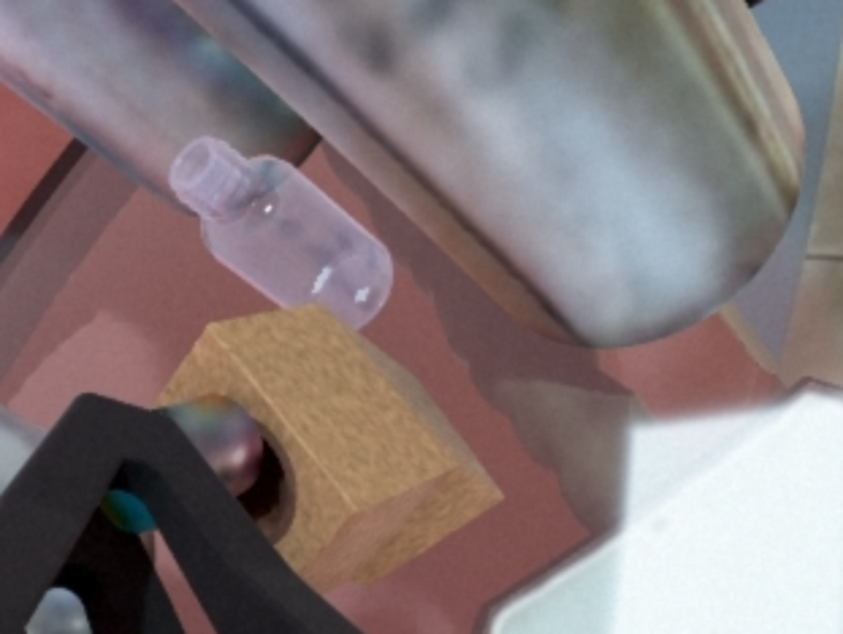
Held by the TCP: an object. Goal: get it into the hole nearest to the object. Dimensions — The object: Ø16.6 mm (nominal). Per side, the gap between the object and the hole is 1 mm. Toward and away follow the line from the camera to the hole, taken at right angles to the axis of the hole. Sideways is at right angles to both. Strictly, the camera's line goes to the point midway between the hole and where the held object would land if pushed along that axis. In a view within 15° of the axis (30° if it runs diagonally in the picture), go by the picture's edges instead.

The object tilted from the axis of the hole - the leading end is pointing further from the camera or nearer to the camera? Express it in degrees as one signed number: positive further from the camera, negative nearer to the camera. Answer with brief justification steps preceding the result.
If it were straight, the object would be seen about 45° from end-on
It's seen about 37° from end-on
Its tail end leans 45 - 37 = 8° nearer to the camera, so its leading end points further from the camera
So: 8
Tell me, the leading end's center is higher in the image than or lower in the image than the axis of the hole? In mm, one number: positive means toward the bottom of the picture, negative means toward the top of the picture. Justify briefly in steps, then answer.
Leading end at (217, 446), hole at (240, 483)
Gap along the axis ≈ 3.2 mm
Pushed straight in, it lands at (231, 442)
Its miss has a component of 42.1 px toward the top of the picture
Scale that way ≈ 6.32 px/mm
Offset = 42.1 / 6.32 = 6.7 mm
So: -6.7
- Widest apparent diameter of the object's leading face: 106 px
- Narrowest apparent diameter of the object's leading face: 85 px
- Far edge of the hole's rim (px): (200, 495)
